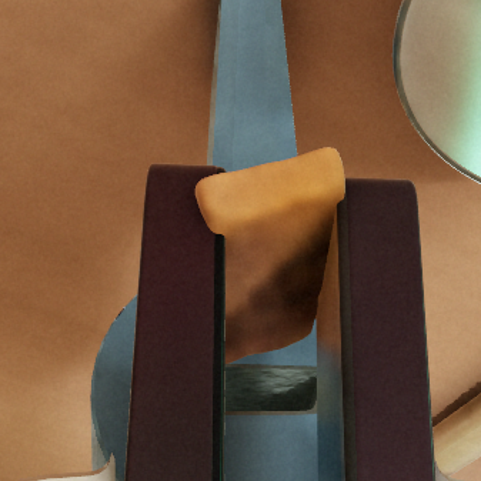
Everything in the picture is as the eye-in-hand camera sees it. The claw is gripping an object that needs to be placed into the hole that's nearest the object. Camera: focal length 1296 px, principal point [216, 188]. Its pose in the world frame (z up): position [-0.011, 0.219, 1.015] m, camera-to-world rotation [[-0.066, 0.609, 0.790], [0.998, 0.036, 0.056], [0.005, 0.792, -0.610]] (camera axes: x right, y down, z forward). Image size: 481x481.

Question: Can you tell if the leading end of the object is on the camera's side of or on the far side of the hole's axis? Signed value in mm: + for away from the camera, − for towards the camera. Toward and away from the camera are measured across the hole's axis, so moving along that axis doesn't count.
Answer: -2.4

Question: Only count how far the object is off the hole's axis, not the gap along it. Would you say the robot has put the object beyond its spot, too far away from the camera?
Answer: No

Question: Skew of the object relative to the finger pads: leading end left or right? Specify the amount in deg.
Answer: 1° left

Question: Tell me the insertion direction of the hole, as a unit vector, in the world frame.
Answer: [1.00, 0.00, 0.00]

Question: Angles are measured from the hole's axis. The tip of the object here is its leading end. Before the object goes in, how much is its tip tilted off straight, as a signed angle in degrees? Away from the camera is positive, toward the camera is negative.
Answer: +4°

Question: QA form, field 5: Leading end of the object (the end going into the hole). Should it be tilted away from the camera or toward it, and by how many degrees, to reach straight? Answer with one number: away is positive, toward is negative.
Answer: -4°

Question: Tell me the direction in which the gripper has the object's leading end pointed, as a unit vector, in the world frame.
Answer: [1.00, 0.03, -0.07]

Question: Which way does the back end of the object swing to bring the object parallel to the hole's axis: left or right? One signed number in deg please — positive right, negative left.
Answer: 1

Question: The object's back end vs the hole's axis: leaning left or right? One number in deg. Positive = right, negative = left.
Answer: -1

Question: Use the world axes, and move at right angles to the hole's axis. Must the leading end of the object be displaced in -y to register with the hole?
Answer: No

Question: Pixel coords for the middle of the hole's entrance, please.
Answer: [262, 389]

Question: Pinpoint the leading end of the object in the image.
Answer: [253, 342]

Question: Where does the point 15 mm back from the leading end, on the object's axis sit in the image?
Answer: [263, 267]

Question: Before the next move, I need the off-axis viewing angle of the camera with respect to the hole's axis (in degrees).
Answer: 29

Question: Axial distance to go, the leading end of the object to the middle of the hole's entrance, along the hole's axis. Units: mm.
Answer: 13.4 mm

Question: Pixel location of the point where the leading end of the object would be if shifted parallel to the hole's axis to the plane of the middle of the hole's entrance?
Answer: [242, 406]
